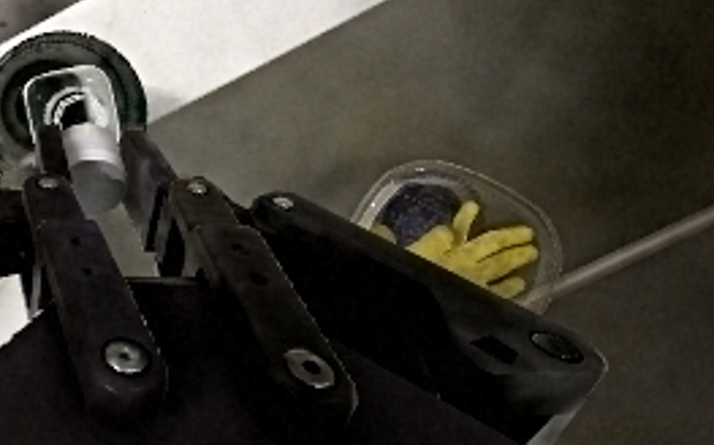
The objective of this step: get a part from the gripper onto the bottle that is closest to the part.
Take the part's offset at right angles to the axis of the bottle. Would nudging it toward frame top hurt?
No
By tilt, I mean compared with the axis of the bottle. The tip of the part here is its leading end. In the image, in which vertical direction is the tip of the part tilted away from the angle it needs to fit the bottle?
Up
